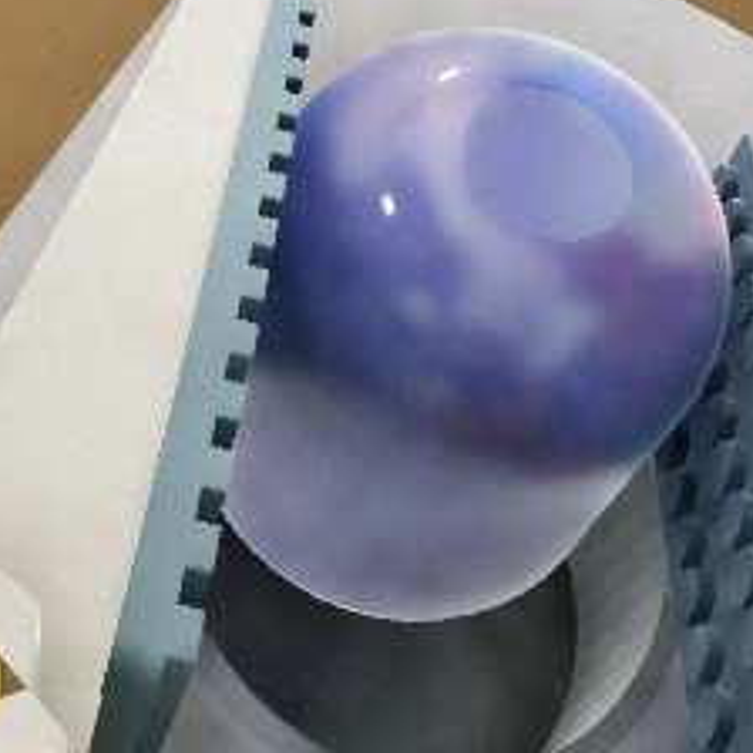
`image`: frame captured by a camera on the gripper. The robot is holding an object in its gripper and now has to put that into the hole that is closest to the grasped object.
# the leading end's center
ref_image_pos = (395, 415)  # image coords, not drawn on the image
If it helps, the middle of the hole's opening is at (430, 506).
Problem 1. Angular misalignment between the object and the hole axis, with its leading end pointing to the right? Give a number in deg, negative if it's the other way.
1

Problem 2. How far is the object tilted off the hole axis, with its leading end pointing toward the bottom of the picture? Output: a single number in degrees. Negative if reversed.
1

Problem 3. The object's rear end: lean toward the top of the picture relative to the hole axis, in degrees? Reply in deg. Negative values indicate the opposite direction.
1

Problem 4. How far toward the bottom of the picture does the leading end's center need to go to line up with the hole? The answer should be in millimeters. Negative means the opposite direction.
5
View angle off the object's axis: 30°
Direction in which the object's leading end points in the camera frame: [-0.30, 0.61, 0.74]
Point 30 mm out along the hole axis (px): (587, 302)
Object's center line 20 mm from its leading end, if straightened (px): (485, 277)
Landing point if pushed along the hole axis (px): (387, 427)
